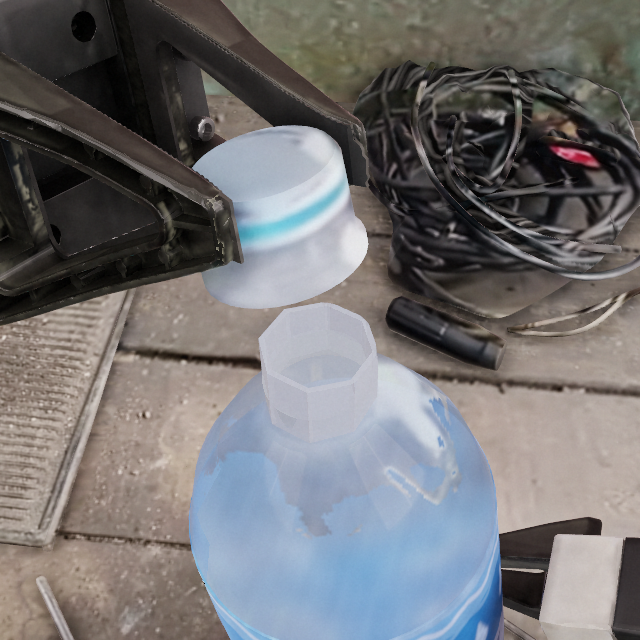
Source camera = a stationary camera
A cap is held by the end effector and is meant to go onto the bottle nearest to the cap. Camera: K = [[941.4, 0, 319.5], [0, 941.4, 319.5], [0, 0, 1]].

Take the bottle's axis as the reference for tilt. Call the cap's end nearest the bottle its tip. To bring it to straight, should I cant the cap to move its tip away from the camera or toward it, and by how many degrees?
Tip away from the camera, 12°
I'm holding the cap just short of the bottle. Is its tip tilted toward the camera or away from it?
Toward the camera.
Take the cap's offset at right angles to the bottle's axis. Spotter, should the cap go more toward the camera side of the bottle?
No
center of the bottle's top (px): (317, 345)
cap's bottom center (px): (285, 257)
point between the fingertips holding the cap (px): (297, 188)
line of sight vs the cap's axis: 57 degrees
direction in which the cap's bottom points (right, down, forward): [0.21, 0.77, 0.60]
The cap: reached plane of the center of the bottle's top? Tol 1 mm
no
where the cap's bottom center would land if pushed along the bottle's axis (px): (292, 365)
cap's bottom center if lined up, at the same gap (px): (313, 236)
